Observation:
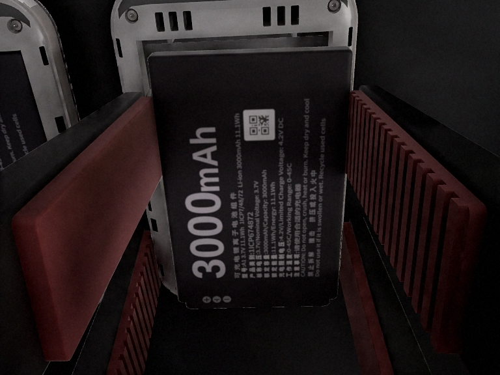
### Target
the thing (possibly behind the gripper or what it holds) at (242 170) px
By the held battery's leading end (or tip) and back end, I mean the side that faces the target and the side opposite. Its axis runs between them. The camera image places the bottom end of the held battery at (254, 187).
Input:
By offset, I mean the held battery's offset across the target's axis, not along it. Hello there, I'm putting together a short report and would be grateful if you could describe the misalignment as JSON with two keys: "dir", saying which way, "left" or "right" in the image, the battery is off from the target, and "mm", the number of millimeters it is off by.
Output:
{"dir": "right", "mm": 3.2}
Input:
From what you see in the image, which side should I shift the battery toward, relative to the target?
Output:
The left
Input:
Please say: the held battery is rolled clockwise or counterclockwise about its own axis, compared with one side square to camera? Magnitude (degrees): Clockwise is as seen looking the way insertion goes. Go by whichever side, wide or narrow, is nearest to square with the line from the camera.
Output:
1 degree counterclockwise
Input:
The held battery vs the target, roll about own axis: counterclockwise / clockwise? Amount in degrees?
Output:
1 degree clockwise
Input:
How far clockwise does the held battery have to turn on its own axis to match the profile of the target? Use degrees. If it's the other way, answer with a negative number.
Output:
-1
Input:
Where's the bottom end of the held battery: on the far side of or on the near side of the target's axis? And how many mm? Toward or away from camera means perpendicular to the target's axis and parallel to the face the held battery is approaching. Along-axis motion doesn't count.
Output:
1.2 mm to the far side
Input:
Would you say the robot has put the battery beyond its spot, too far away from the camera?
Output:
Yes
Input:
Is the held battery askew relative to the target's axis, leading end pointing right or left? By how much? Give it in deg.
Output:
1 degree right
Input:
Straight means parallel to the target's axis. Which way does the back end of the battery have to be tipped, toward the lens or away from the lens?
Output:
Away from the lens
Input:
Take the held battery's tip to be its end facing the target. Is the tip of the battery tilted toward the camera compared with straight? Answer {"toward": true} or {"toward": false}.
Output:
{"toward": false}
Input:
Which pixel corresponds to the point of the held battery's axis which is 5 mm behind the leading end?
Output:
(254, 195)
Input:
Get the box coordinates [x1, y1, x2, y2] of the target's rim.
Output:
[134, 28, 334, 274]
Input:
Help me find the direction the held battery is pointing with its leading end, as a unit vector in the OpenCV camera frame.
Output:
[0.00, -0.45, 0.89]
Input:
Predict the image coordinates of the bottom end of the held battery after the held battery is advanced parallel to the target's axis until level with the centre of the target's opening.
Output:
(253, 173)
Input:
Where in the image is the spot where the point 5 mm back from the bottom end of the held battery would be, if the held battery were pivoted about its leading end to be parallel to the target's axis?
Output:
(254, 196)
